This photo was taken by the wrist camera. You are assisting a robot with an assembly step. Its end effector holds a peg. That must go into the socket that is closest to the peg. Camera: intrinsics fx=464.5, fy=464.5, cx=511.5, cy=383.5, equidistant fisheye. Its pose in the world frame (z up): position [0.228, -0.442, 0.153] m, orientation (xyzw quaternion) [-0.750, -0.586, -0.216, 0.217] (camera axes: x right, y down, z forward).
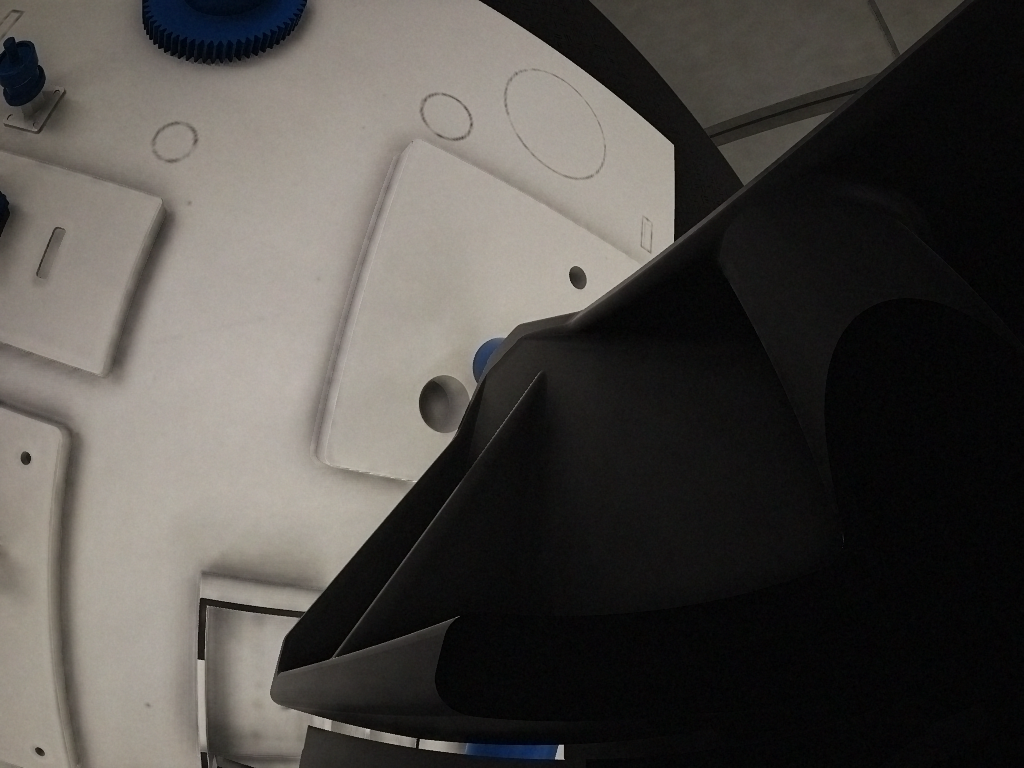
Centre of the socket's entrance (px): (445, 403)
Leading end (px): (500, 366)
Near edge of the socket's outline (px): (419, 407)
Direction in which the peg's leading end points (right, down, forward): [-0.34, -0.11, 0.93]
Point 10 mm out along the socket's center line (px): (462, 402)
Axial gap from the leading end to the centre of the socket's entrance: 16.8 mm
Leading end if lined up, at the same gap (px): (474, 401)
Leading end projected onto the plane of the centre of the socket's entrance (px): (469, 372)
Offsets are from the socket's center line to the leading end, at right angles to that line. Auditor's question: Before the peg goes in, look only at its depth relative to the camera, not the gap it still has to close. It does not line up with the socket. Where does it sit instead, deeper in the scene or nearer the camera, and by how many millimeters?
Deeper in the scene, 9.5 mm
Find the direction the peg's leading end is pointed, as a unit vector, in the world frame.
[-0.12, 0.29, -0.95]
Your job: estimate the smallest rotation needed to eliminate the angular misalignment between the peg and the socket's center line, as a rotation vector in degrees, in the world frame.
[-17, -7, 0]
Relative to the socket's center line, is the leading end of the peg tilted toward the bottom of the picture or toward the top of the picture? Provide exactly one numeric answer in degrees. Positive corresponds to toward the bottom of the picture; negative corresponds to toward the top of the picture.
-8.5
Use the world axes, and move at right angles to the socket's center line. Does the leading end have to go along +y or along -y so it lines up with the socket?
-y
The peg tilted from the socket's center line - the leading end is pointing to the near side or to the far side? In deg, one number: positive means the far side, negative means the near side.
16.4
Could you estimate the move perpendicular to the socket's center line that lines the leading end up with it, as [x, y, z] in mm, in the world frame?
[7.3, -10.3, 0.0]
